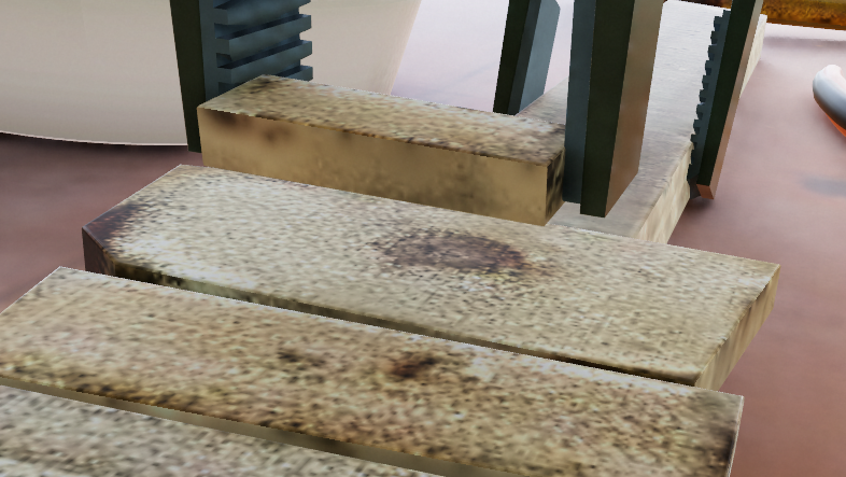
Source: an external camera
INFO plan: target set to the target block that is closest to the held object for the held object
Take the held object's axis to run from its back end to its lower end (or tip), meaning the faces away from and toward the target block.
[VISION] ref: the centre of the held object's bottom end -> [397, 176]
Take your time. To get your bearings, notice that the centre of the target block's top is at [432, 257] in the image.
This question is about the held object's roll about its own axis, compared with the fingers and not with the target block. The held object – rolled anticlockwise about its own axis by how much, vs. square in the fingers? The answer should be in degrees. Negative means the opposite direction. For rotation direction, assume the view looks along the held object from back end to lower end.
-1
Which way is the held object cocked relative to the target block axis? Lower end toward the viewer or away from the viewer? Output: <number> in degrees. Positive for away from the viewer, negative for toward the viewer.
5
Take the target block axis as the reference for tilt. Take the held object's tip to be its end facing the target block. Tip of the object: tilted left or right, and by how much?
Right by 3°
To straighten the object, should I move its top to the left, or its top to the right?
Top to the right
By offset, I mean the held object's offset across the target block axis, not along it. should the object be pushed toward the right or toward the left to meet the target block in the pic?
toward the right
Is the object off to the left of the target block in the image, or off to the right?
It's off to the left.
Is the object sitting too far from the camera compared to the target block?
No
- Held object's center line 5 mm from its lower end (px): [396, 142]
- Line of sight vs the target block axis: 68°
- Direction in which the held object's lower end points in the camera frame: [-0.10, 0.87, 0.49]
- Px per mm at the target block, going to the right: 6.7
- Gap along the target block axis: 15 mm
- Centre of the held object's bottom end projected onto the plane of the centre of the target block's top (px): [394, 272]
